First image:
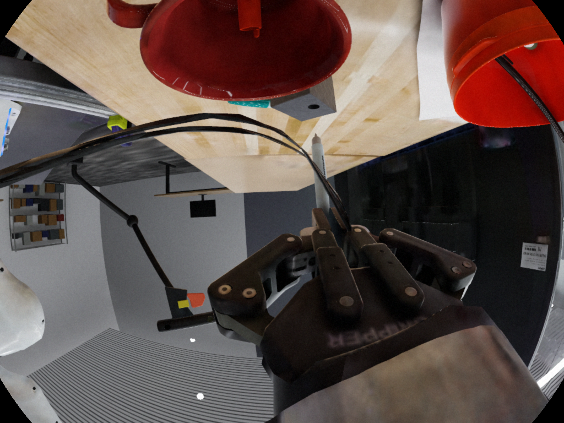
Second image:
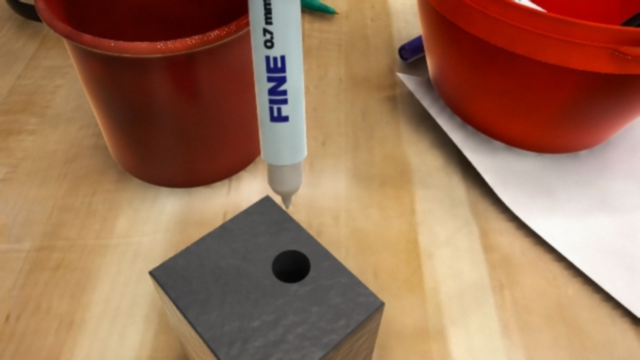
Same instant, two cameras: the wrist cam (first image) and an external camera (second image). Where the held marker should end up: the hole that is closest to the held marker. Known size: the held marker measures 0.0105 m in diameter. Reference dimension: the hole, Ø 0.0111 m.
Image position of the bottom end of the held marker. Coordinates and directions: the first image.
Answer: (315, 133)
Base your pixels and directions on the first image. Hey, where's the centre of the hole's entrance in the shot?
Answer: (313, 106)
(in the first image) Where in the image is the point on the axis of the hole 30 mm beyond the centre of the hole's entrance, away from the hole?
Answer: (316, 136)
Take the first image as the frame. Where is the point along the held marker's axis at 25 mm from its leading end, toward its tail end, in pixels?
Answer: (318, 156)
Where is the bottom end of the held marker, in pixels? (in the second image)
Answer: (287, 208)
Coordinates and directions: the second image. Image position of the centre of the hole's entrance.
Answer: (291, 266)
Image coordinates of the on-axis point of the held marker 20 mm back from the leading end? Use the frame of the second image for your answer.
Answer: (282, 134)
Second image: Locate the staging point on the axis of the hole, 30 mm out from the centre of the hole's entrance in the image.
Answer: (288, 200)
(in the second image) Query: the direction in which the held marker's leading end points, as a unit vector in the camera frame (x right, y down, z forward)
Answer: [0.02, 0.87, 0.50]
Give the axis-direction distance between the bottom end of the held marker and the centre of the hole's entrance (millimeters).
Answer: 27.1
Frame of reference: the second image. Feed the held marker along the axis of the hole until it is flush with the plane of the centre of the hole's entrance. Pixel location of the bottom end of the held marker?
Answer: (289, 267)
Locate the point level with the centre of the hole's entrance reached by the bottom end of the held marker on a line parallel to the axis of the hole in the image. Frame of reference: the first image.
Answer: (313, 106)
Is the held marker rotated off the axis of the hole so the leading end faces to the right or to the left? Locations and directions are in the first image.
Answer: left
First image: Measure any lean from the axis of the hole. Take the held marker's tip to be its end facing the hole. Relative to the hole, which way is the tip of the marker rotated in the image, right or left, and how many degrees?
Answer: Left, 2 degrees
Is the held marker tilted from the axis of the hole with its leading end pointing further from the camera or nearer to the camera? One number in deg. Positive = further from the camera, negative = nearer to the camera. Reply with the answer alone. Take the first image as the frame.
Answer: 19
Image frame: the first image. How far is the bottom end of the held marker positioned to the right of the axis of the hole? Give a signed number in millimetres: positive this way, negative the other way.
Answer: -0.4
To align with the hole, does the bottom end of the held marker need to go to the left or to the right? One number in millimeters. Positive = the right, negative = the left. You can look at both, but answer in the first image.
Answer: 0.4
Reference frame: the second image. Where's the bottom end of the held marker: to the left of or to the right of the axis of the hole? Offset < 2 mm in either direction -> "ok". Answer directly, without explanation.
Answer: ok
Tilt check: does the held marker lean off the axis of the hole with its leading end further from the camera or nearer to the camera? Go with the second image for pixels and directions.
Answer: nearer
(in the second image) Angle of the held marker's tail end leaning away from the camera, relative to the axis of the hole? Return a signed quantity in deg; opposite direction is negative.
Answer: 19
